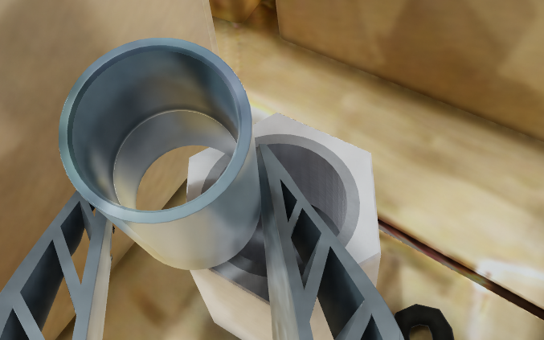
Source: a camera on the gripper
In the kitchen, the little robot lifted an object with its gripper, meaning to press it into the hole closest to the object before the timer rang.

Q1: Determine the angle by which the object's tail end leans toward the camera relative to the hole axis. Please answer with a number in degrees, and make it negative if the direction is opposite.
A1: 13.8

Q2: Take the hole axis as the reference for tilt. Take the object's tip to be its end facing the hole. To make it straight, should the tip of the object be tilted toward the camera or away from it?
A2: The tip should be tilted 13.8° toward the camera.

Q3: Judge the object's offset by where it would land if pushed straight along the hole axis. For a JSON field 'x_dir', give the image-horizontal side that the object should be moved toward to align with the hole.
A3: right

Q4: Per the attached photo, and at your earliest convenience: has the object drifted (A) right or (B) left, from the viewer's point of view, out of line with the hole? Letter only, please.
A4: B

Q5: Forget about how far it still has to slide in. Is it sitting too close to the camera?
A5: Yes

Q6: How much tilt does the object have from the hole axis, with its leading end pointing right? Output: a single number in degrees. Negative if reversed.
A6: 0.0

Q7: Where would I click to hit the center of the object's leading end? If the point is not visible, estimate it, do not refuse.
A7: (193, 201)

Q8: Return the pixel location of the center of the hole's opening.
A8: (277, 201)

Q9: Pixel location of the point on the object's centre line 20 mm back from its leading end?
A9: (180, 176)

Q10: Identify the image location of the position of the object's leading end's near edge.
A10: (209, 268)

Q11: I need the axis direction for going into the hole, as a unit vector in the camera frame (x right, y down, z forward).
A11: [0.20, 0.56, 0.80]

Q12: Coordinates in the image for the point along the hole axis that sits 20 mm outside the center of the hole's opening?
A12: (271, 155)

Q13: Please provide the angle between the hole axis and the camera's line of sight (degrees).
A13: 26.5

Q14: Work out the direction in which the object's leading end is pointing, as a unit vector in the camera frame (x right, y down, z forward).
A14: [0.15, 0.36, 0.92]

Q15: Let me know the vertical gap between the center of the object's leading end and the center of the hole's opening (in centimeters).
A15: 1.16

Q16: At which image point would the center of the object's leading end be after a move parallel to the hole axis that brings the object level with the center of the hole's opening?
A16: (202, 225)

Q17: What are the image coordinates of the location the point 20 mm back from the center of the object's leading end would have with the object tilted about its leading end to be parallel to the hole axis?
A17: (175, 153)

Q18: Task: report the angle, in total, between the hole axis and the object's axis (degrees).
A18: 13.8
